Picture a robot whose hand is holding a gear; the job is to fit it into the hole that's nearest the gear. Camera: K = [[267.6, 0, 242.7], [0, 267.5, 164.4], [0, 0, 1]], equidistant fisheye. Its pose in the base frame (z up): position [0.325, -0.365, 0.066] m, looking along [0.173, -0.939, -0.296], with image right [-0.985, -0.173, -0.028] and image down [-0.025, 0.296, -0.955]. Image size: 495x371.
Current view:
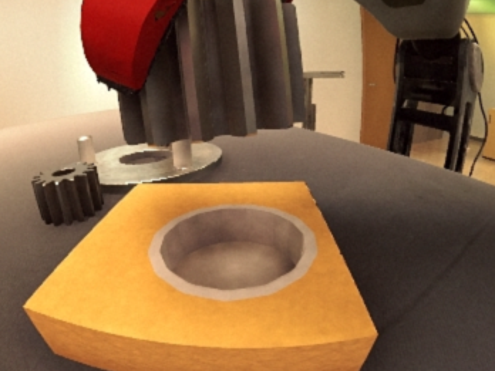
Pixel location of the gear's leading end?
x=215, y=126
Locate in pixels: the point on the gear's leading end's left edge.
x=129, y=138
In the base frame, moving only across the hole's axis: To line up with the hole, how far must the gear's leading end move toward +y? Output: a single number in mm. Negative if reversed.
-7
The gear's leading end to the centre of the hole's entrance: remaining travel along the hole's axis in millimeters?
36 mm
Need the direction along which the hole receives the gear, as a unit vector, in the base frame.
[0.00, 0.00, -1.00]
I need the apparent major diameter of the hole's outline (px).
144 px
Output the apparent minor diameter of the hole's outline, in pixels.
81 px
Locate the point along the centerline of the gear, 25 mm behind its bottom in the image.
x=203, y=22
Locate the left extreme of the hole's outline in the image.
x=161, y=242
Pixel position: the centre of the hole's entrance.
x=232, y=240
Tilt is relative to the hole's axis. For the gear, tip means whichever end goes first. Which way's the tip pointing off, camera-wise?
Toward the camera.
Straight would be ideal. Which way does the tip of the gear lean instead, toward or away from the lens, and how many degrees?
Toward the lens, 2.2°
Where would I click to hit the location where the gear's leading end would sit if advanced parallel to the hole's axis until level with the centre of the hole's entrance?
x=223, y=253
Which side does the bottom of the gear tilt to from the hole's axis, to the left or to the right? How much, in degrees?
Right, 4.2°
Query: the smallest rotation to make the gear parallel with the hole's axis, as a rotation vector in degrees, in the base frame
[-1, -5, 0]
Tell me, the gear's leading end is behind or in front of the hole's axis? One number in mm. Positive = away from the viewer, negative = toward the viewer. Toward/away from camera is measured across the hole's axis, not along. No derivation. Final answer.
-7
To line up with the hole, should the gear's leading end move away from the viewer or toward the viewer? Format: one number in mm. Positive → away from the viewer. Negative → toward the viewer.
7
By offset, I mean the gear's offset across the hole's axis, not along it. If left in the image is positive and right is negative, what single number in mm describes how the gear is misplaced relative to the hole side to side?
+3 mm
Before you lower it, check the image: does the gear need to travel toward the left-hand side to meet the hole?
No
